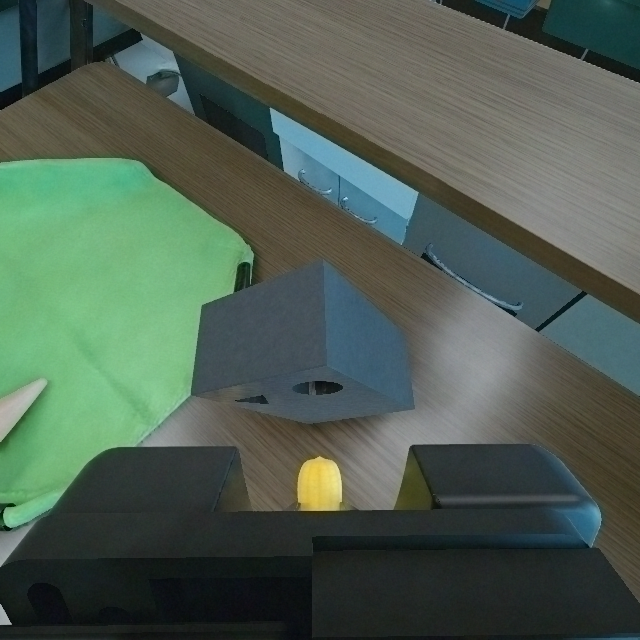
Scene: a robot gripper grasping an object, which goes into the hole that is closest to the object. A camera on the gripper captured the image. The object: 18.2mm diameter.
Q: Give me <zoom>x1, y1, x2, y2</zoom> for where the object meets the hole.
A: <zoom>230, 360, 410, 540</zoom>
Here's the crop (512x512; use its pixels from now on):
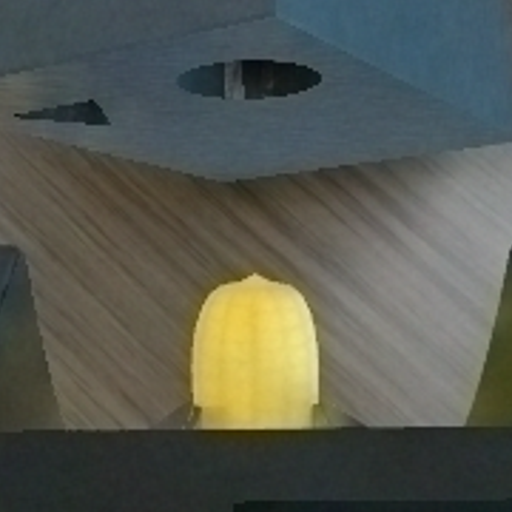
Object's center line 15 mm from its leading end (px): (255, 384)
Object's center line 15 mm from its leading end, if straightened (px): (257, 387)
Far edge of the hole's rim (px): (249, 99)
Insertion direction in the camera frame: [-0.03, -0.90, 0.43]
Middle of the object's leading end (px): (254, 273)
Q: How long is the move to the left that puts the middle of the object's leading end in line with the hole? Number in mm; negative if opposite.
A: 0.1
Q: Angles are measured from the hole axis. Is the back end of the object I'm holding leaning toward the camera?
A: No.
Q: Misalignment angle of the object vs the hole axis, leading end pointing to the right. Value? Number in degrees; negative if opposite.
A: 1
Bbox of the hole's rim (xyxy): [176, 60, 320, 99]
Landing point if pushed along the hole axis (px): (249, 85)
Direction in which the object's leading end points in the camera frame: [-0.01, -0.97, 0.23]
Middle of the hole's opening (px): (248, 80)
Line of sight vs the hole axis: 75 degrees
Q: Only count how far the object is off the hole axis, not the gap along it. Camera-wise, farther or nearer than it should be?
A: Farther
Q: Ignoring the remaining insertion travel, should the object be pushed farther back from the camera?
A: No.
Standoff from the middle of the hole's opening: 28.0 mm
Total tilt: 12 degrees
